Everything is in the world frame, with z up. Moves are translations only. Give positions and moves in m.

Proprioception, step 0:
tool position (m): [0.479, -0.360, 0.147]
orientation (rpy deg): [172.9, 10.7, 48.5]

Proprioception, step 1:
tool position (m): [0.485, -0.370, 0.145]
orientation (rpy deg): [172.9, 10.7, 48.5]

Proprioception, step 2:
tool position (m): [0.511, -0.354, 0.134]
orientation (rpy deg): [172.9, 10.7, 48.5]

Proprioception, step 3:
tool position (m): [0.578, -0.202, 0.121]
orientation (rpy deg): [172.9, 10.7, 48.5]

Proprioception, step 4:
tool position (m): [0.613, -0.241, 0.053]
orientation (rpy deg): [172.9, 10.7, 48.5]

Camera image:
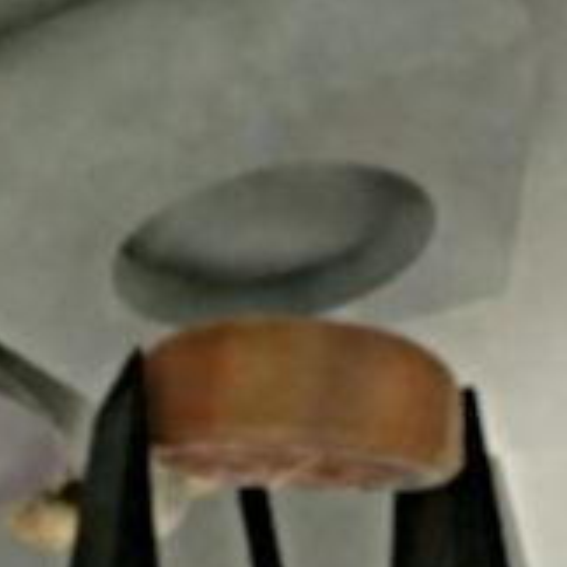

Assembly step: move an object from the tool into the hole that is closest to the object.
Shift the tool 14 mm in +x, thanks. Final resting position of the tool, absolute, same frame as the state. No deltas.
[0.627, -0.241, 0.053]

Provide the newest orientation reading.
[172.9, 10.7, 48.5]
